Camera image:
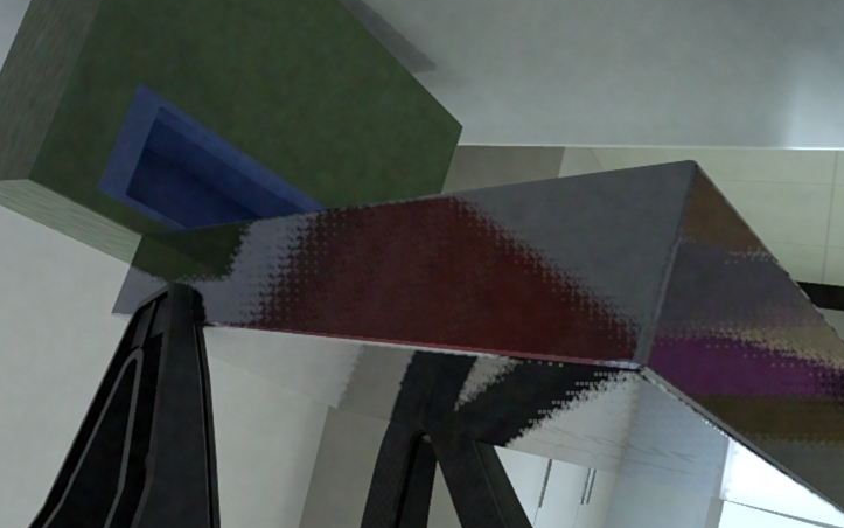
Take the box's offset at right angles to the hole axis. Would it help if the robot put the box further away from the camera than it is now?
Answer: Yes
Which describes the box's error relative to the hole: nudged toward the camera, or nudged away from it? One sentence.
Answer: It's nudged toward the camera.
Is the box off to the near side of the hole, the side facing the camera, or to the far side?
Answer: near
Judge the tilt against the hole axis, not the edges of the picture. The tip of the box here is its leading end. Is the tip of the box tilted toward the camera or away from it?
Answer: away
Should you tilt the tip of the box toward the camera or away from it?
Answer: toward
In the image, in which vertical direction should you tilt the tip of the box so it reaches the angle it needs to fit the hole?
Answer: Up
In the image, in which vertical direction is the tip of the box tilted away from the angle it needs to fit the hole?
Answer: Down
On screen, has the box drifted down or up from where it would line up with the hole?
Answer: Down
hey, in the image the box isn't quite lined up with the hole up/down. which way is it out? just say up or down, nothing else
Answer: down
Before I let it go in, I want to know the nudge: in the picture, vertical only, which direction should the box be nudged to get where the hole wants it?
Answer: Up
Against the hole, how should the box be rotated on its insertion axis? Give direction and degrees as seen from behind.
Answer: Anticlockwise 2°
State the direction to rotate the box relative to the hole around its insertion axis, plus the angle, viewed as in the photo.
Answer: counterclockwise, 2°
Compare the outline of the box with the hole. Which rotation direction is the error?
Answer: Clockwise
